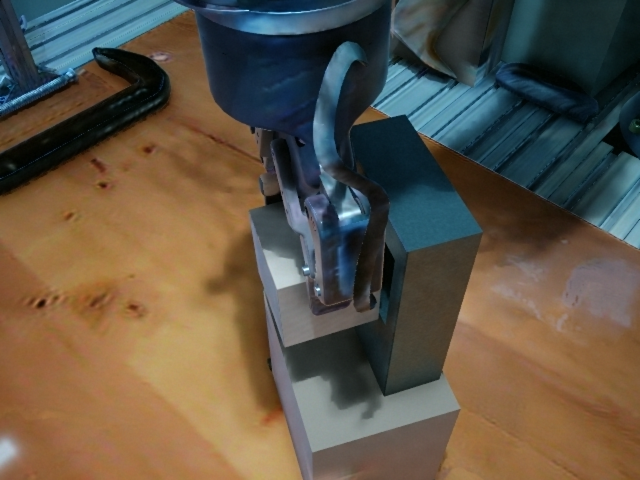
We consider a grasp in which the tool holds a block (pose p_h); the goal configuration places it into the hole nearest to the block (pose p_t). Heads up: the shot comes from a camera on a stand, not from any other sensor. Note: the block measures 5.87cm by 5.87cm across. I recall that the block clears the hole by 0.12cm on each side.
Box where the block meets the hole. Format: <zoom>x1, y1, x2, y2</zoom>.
<zoom>180, 130, 460, 410</zoom>
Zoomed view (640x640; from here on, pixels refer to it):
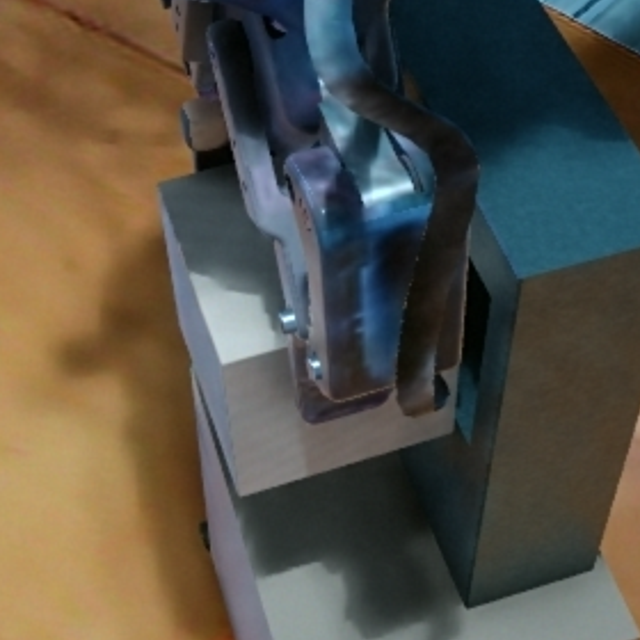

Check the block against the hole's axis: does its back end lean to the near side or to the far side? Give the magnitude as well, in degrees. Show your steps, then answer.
If it were straight, the block would be seen about 75° from end-on
It's seen about 76° from end-on
Its back end leans 76 - 75 = 1° to the far side, so its leading end points to the near side
So: 1° to the far side

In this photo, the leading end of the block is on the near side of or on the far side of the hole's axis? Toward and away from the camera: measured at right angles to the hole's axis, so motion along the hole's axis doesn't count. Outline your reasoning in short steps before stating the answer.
Leading end at (416, 280), hole at (433, 283)
Gap along the axis ≈ 1.3 mm
Pushed straight in, it lands at (421, 279)
Its miss has a component of 10.3 px to the far side
Scale that way ≈ 1.06 px/mm
Offset = 10.3 / 1.06 = 9.7 mm
So: Far side
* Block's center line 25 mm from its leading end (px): (325, 306)
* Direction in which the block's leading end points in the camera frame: [0.95, -0.26, 0.19]
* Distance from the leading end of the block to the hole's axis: 9.9 mm
